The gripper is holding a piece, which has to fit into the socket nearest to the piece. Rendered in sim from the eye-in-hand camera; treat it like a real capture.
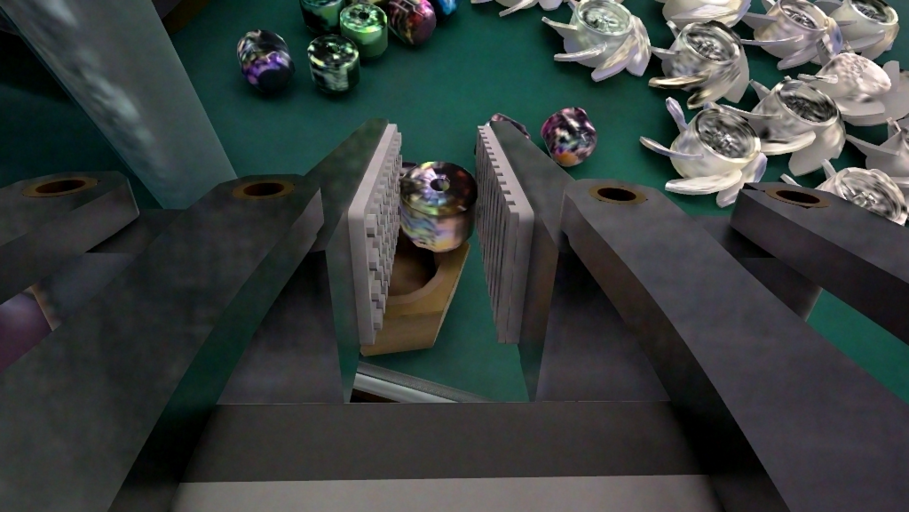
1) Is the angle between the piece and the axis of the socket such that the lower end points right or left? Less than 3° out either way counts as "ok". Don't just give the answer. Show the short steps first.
Lower end at x=437, y=233
10 mm back along its center line: x=438, y=205
If it were straight, that would be at x=441, y=212
The difference has a component of 3.1 px left
At about 4.15 px/mm, that's 3.1 / 4.15 = 0.7 mm
Its rear end leans asin(0.7 / 10) = 4° that way, so its lower end points right
Final answer: Right

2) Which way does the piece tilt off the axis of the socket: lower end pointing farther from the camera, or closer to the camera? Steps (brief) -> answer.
If it were straight, the piece would be seen about 31° from end-on
It's seen about 43° from end-on
Its rear end leans 43 - 31 = 12° farther from the camera, so its lower end points closer to the camera
Final answer: Closer

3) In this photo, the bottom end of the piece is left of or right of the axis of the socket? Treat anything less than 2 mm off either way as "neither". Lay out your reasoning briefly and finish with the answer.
Lower end at x=437, y=233, socket at x=393, y=251
Gap along the axis ≈ 2.8 mm
Pushed straight in, it lands at x=436, y=239
Its miss has a component of 41.7 px right
Scale that way ≈ 3.84 px/mm
Offset = 41.7 / 3.84 = 10.9 mm
Final answer: Right

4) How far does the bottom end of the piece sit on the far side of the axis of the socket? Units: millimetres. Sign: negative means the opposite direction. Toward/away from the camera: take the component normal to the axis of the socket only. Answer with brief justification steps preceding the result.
Lower end at x=437, y=233, socket at x=393, y=251
Gap along the axis ≈ 2.8 mm
Pushed straight in, it lands at x=436, y=239
Its miss has a component of 16.3 px farther from the camera
Scale that way ≈ 3.34 px/mm
Offset = 16.3 / 3.34 = 4.9 mm
Final answer: +4.9

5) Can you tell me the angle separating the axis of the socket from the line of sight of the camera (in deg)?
28

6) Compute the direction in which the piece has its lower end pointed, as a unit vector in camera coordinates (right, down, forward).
[-0.06, 0.65, 0.76]

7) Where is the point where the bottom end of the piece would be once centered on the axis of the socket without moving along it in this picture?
x=393, y=245
